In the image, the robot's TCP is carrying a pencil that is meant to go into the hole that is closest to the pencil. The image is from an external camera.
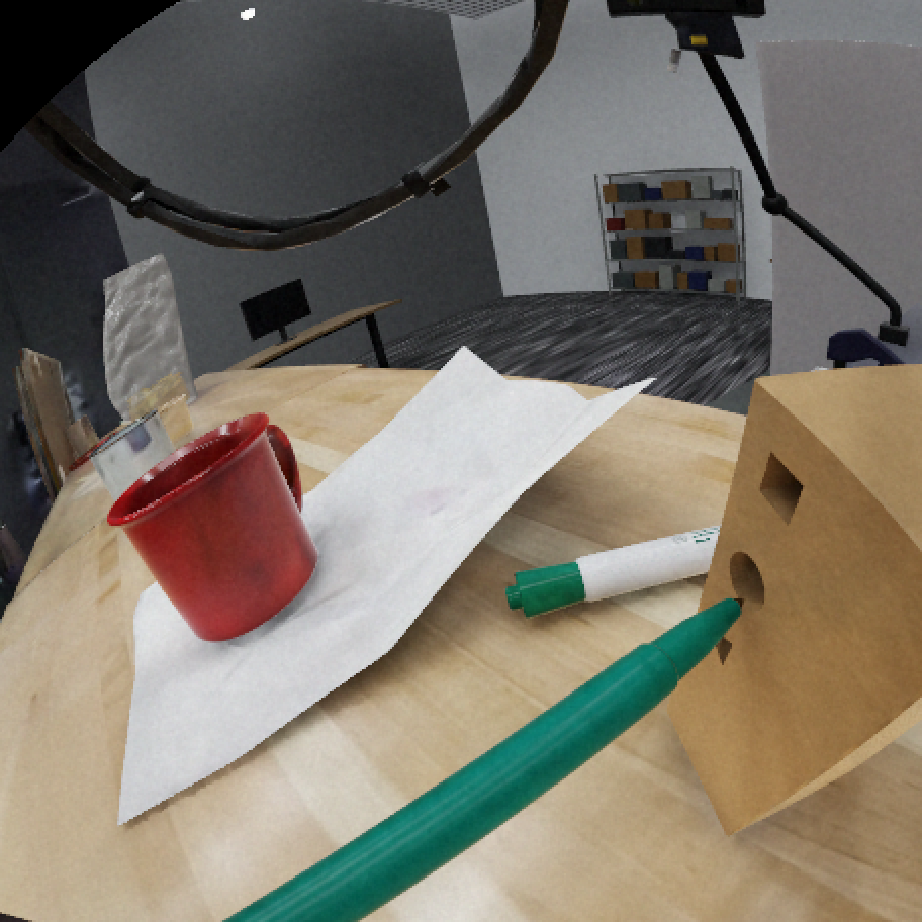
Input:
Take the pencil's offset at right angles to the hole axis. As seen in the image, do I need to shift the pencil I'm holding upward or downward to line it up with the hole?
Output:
upward
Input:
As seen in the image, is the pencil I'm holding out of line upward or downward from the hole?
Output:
downward
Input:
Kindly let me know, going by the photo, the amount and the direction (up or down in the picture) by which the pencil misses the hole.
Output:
Down, 2.3 mm
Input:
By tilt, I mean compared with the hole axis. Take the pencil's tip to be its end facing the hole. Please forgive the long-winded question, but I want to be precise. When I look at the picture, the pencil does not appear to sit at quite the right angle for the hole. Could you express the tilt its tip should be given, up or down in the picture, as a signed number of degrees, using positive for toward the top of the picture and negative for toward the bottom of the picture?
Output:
-13°
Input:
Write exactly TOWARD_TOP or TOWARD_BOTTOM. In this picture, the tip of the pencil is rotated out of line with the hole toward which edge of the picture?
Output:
TOWARD_TOP
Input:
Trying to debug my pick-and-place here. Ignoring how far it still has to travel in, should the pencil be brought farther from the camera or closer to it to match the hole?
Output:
Closer
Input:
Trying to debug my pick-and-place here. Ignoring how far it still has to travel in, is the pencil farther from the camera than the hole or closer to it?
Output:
Farther
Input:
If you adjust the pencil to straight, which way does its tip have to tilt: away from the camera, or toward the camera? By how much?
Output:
Toward the camera, 17 degrees
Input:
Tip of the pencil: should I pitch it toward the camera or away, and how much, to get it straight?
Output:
Toward, 17°
